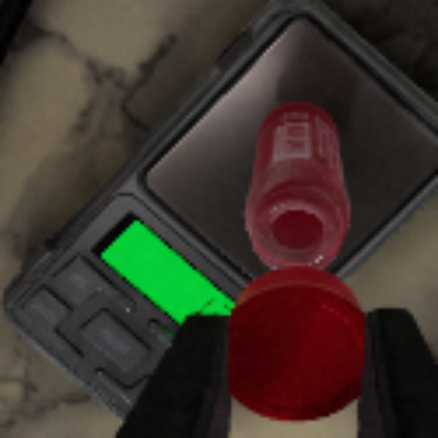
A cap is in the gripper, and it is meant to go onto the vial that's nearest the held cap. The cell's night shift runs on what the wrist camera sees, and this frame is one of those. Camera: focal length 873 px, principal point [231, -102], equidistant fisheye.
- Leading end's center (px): [296, 324]
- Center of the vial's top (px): [297, 236]
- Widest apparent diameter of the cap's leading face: 132 px
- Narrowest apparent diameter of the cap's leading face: 113 px
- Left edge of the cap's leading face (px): [230, 323]
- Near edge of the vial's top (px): [297, 192]
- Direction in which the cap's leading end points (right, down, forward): [0.08, 0.02, 1.00]
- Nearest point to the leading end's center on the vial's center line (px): [295, 358]
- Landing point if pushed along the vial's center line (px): [297, 208]
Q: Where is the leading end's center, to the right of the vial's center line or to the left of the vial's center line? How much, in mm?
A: 0 mm
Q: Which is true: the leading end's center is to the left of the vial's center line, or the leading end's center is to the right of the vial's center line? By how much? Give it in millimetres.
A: 0 mm
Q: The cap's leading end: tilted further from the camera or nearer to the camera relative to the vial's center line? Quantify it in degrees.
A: 1° further
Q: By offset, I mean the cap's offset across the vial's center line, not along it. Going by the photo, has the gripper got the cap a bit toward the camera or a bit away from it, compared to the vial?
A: A bit toward the camera, 5 mm.
